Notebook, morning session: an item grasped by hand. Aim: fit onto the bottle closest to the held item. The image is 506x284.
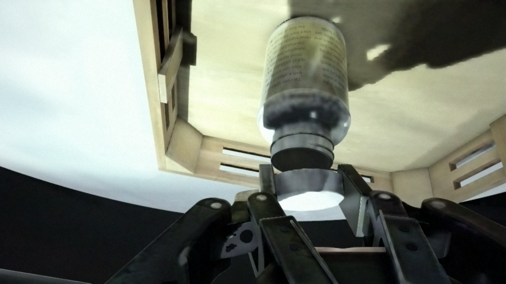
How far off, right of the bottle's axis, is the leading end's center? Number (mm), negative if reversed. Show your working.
Leading end at [304, 181], bottle at [301, 162]
Gap along the axis ≈ 11.6 mm
Pushed straight on, it lands at [305, 162]
Its miss has a component of 4.1 px right
Scale that way ≈ 1.8 px/mm
Offset = 4.1 / 1.8 = 2.3 mm
Final answer: 2.3
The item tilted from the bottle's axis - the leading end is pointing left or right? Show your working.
Leading end at [304, 181]
10 mm back along its center line: [306, 199]
If it were straight, that would be at [304, 198]
The difference has a component of 2.0 px right
At about 1.92 px/mm, that's 2.0 / 1.92 = 1.0 mm
Its rear end leans asin(1.0 / 10) = 6° that way, so its leading end points left
Final answer: left
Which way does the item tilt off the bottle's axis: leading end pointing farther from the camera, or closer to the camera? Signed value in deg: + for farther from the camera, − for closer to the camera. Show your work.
If it were straight, the item would be seen about 65° from end-on
It's seen about 72° from end-on
Its rear end leans 72 - 65 = 7° farther from the camera, so its leading end points closer to the camera
Final answer: -7
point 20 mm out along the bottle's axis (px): [300, 196]
